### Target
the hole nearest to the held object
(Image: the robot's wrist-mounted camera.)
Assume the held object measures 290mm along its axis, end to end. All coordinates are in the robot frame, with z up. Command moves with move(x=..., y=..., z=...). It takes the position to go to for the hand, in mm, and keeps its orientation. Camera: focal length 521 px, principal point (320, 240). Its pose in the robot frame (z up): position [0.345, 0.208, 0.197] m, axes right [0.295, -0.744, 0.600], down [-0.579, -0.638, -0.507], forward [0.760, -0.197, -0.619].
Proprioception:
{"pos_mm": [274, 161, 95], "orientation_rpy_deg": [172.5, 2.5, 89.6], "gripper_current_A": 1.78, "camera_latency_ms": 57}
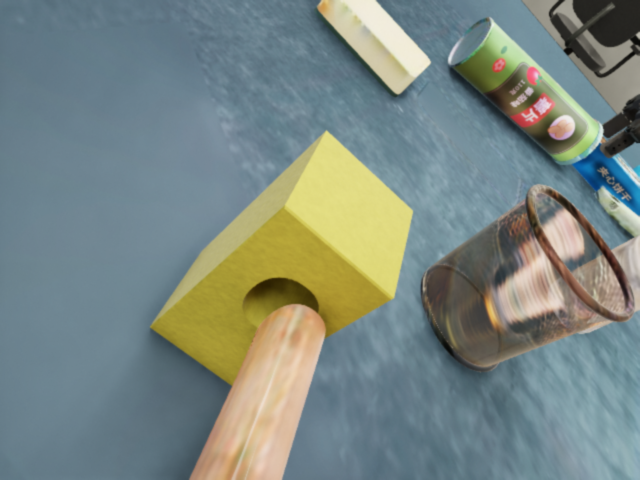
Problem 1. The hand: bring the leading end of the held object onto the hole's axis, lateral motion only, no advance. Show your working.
Now at [274, 161, 95]
Move by [0, 8, 2]
x: 274 + 0 = 274
y: 161 + 8 = 169
z: 95 + 2 = 97
So: move(x=274, y=169, z=97)
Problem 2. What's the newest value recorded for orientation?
[172.5, 2.5, 89.6]
